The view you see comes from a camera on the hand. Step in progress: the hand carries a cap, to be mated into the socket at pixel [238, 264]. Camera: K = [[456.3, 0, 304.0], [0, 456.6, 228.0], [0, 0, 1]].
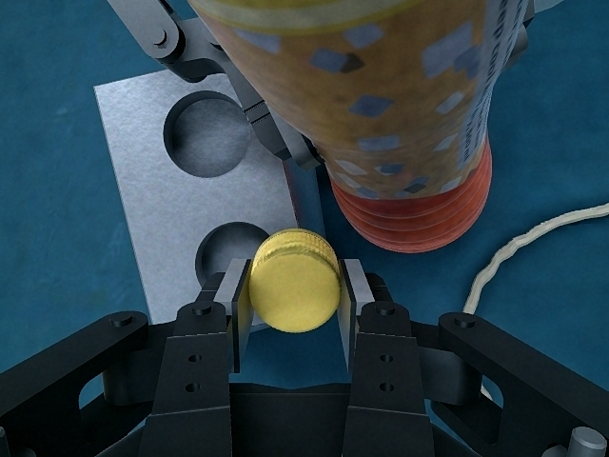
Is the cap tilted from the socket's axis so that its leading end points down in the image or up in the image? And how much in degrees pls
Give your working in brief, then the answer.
Leading end at (295,269)
20 mm back along its center line: (295,292)
If it were straight, that would be at (294,276)
The difference has a component of 16.5 px down in the image
At about 3.14 px/mm, that's 16.5 / 3.14 = 5.3 mm
Its rear end leans asin(5.3 / 20) = 15° that way, so its leading end points up in the image
=> up, 15°

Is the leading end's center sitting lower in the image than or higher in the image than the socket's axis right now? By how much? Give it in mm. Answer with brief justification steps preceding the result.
Leading end at (295,269), socket at (238,264)
Gap along the axis ≈ 11.5 mm
Pushed straight in, it lands at (295,265)
Its miss has a component of 1.0 px down in the image
Scale that way ≈ 2.59 px/mm
Offset = 1.0 / 2.59 = 0.4 mm
=> lower, 0.4 mm

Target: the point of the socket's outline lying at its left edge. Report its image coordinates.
(194,264)

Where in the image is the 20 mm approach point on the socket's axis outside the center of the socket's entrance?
(230,271)

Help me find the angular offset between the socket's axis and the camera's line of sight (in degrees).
10°
